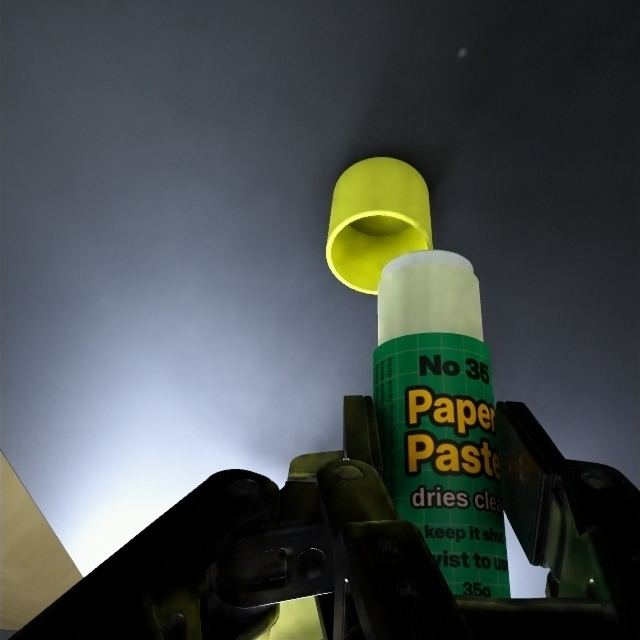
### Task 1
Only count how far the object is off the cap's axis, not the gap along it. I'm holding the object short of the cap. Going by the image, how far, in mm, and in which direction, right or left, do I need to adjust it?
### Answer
13.2 mm, left
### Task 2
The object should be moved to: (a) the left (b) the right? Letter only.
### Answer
a
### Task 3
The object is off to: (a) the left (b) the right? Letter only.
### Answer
b
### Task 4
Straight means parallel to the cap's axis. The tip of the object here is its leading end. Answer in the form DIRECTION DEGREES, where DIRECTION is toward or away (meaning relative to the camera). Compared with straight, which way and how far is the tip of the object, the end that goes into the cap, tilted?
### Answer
toward 21
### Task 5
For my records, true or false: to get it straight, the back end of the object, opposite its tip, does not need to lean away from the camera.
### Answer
True
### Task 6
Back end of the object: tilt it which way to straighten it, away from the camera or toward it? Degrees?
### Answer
Toward the camera, 21°
